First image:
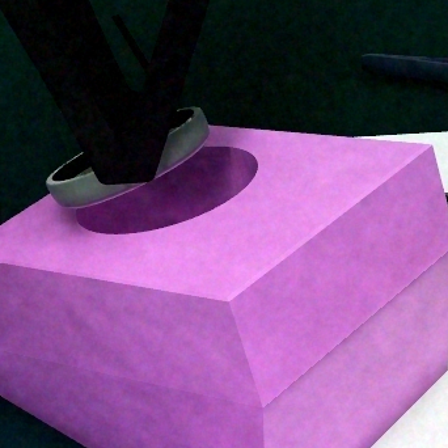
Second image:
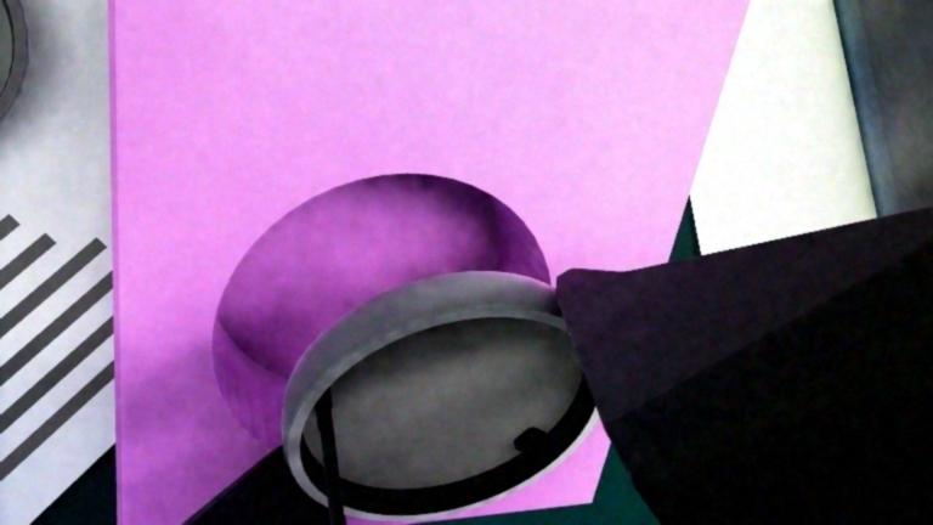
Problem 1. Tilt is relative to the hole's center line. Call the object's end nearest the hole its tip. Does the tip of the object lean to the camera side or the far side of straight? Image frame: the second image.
It leans to the camera side, by 11.8°.
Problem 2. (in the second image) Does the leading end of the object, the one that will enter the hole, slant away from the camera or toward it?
toward
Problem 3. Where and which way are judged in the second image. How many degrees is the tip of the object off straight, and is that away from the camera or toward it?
11.8°, toward the camera
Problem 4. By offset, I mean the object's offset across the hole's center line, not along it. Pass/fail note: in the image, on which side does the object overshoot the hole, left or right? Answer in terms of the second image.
Right
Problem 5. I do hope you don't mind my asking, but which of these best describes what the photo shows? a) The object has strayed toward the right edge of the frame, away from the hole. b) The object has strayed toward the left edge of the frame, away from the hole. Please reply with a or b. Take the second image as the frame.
a
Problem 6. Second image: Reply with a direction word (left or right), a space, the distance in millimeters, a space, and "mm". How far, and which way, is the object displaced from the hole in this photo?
right 3.6 mm
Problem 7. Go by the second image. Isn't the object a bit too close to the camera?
No
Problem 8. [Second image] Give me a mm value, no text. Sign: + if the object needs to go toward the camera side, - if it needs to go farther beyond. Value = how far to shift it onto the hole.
5.6
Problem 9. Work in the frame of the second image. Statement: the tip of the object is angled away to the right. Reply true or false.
true
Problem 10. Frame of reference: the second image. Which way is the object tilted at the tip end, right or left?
Right
